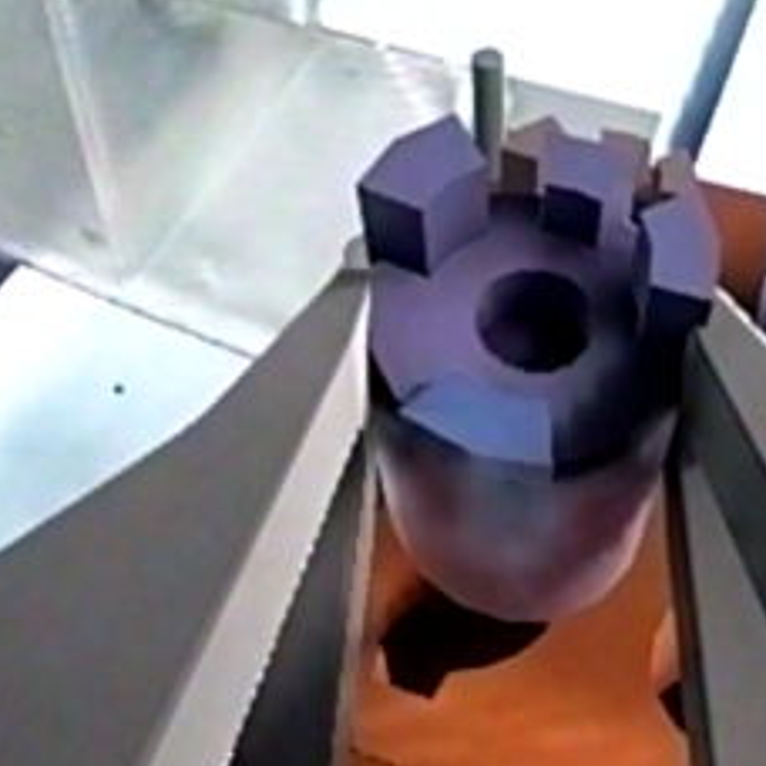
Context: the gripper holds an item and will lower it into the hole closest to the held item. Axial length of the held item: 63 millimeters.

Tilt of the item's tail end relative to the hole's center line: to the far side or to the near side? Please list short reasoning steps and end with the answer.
If it were straight, the item would be seen about 30° from end-on
It's seen about 19° from end-on
Its tail end leans 30 - 19 = 11° to the near side, so its leading end points to the far side
Answer: near side
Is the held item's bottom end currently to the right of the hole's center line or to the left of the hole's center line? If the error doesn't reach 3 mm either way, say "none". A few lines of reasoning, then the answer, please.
Leading end at (518, 510), hole at (451, 585)
Gap along the axis ≈ 20.9 mm
Pushed straight in, it lands at (518, 587)
Its miss has a component of 67.6 px right
Scale that way ≈ 7.71 px/mm
Offset = 67.6 / 7.71 = 8.8 mm
Answer: right
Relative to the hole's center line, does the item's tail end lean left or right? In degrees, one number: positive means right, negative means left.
0
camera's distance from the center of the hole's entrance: 17.5 cm
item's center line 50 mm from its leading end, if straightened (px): (519, 230)
